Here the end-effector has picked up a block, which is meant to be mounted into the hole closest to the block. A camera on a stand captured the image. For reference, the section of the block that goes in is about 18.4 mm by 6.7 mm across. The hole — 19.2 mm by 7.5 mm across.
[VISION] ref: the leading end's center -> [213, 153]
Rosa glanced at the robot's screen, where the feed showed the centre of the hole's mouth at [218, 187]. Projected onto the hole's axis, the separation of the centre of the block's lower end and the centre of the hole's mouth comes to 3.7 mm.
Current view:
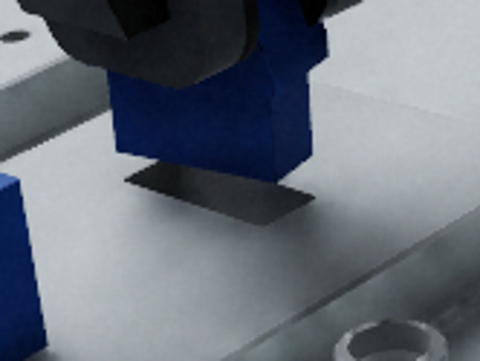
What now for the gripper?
Twist the block 10° clockwise, as seen from its rear end. Then push it straight in.
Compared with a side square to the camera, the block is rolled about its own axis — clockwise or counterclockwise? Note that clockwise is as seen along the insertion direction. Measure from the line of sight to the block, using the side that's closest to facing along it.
clockwise
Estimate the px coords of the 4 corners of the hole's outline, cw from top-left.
[122, 180], [175, 152], [318, 194], [264, 224]
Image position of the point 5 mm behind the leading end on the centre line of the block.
[208, 105]
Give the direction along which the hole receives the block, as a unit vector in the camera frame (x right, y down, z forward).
[0.15, 0.83, 0.53]
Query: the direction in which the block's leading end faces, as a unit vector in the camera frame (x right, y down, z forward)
[0.12, 0.83, 0.54]
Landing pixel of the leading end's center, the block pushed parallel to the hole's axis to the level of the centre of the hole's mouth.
[217, 188]
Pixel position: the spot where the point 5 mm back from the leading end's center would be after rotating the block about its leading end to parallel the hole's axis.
[207, 104]
